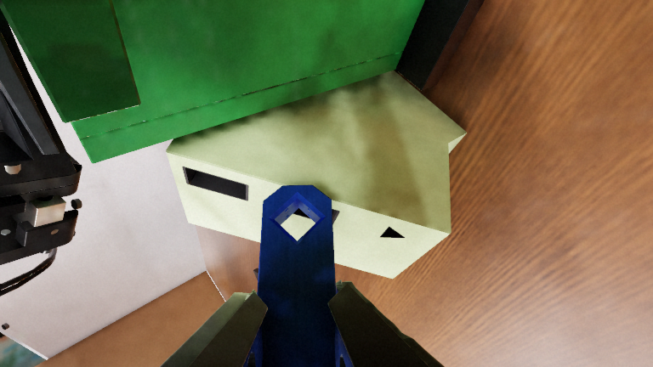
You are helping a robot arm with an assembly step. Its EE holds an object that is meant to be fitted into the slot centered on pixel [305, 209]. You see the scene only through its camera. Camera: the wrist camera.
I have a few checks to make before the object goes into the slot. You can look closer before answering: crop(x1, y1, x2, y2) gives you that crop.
crop(30, 7, 390, 367)
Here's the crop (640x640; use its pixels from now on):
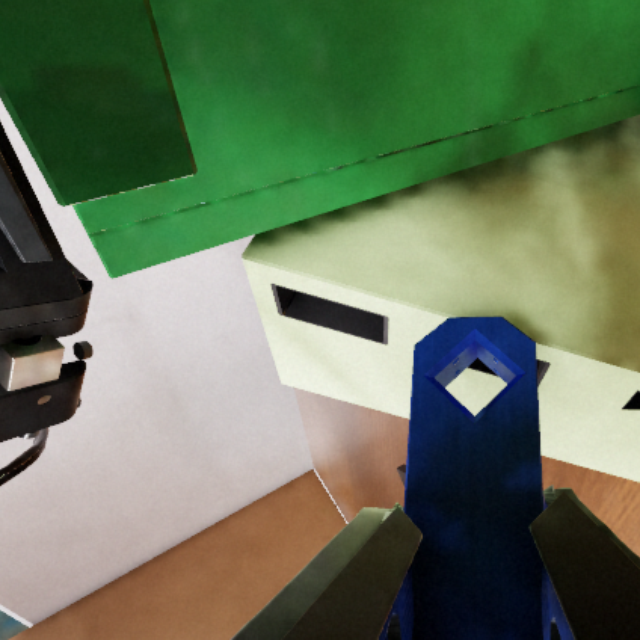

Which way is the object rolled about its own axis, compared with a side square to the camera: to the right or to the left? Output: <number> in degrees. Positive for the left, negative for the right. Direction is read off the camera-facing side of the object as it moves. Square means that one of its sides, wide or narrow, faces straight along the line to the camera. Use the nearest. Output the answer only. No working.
3

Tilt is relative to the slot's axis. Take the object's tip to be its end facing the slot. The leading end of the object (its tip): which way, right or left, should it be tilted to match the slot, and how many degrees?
Right, 14°

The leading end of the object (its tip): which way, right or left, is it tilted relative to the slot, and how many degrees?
Left, 14°

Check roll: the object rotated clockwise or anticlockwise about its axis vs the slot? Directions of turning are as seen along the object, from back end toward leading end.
Anticlockwise

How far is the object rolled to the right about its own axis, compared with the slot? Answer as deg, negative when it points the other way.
-10

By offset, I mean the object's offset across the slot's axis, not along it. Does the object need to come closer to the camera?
No.

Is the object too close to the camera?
Yes.

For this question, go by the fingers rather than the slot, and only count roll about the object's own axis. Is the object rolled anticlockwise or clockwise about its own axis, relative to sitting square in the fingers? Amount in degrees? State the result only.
Anticlockwise, 2 degrees

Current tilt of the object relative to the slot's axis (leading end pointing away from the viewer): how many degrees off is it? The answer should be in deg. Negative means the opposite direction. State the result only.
-5

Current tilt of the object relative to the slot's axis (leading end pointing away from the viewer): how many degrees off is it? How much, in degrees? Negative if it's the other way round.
-5

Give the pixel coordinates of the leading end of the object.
(476, 328)

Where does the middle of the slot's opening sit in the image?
(489, 360)

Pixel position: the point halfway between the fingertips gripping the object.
(477, 530)

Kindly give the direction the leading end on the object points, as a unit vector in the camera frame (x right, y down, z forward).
[-0.04, -0.88, 0.48]

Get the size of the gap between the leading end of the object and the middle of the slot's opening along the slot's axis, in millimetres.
2.2 mm

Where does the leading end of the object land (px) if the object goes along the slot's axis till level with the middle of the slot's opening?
(480, 317)

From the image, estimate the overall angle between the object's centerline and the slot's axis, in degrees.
15 degrees
